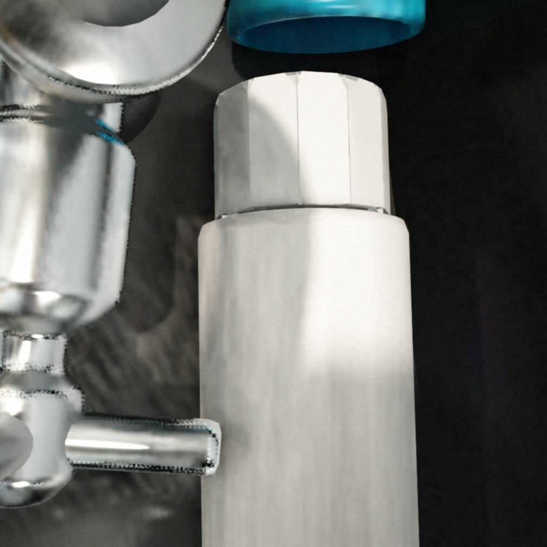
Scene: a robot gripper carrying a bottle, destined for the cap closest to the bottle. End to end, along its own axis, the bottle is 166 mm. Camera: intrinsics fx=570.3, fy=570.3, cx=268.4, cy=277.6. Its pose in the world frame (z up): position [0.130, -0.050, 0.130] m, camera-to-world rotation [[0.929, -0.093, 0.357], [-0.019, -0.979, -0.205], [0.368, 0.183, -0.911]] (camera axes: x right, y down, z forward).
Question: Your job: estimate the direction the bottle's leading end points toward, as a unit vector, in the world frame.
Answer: [0.09, 0.97, -0.24]

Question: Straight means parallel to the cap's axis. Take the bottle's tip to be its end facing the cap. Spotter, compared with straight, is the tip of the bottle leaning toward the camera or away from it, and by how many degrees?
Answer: Away from the camera, 14.6°

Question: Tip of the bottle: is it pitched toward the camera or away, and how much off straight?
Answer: Away, 14.6°

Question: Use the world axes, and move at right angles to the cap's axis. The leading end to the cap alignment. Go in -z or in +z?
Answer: -z

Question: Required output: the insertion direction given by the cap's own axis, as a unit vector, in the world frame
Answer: [0.00, 1.00, 0.00]

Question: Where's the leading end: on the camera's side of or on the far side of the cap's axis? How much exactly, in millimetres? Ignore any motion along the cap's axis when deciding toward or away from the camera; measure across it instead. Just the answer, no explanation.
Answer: 7.4 mm to the camera's side

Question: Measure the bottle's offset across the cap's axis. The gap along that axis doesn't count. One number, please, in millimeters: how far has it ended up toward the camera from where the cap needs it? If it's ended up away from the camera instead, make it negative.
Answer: +7.4 mm

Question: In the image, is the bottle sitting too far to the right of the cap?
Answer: No

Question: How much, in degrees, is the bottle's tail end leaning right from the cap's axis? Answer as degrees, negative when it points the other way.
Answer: +1.1

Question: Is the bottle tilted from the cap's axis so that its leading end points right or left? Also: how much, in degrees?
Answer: 1.1 degrees left

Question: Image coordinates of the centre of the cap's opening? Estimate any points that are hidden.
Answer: [324, 36]

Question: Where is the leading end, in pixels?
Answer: [299, 106]

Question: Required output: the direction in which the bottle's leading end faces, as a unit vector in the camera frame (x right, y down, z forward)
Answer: [-0.02, -1.00, 0.05]

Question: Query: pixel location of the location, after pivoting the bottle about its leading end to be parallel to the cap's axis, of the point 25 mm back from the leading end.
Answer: [300, 233]

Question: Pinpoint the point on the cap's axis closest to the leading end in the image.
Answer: [324, 108]

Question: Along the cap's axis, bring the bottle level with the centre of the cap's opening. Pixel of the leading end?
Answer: [298, 29]
